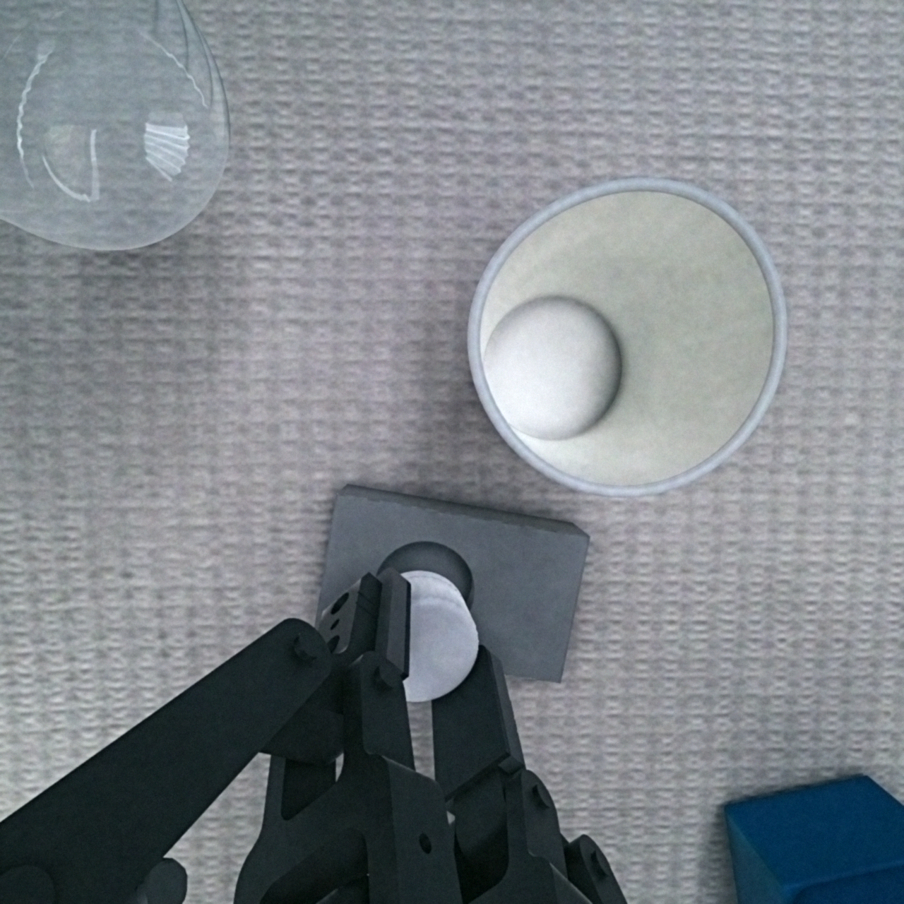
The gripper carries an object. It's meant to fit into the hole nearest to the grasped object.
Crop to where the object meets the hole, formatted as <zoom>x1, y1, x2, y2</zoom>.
<zoom>320, 550, 560, 790</zoom>
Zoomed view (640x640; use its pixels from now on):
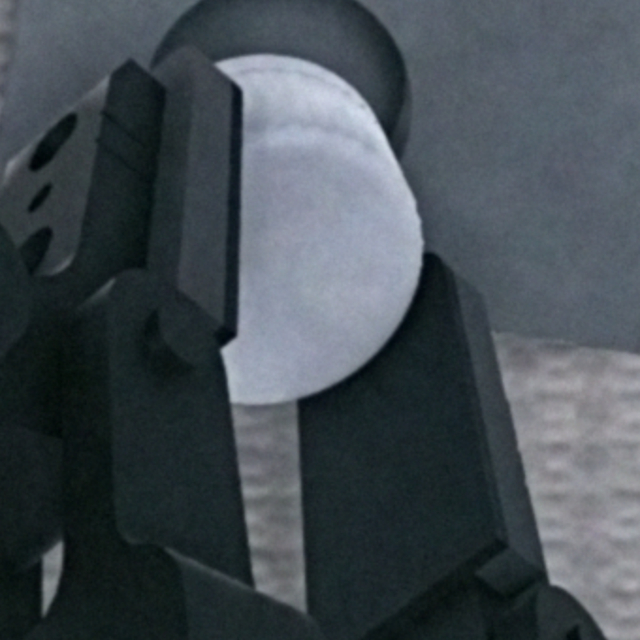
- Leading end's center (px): [252, 185]
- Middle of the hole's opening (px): [277, 109]
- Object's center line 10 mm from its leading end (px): [266, 232]
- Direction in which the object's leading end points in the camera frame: [-0.22, -0.18, 0.96]
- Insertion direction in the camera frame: [-0.04, -0.08, 1.00]
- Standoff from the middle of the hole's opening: 19.4 mm
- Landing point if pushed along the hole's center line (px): [257, 124]
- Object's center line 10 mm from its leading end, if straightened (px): [249, 223]
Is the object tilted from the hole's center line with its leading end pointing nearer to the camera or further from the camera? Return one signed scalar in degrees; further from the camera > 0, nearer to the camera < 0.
-5.9
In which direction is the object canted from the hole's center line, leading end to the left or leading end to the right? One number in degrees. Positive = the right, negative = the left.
-10.6
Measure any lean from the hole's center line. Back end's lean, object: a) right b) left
a
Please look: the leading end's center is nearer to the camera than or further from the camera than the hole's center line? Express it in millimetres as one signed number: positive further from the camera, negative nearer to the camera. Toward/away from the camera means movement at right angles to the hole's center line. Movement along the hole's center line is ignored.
+2.1
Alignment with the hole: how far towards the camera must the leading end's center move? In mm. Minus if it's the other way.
+2.1
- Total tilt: 12.1°
